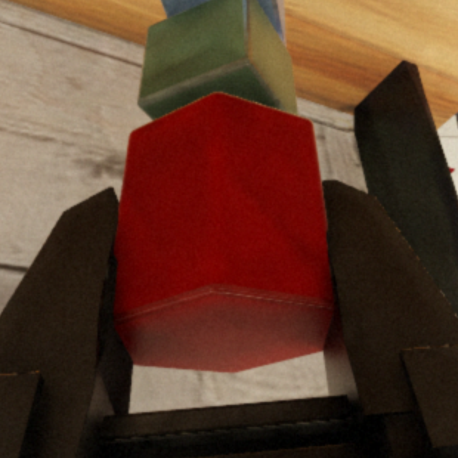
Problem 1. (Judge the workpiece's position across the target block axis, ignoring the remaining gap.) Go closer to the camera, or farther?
Farther.
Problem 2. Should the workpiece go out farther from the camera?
Yes
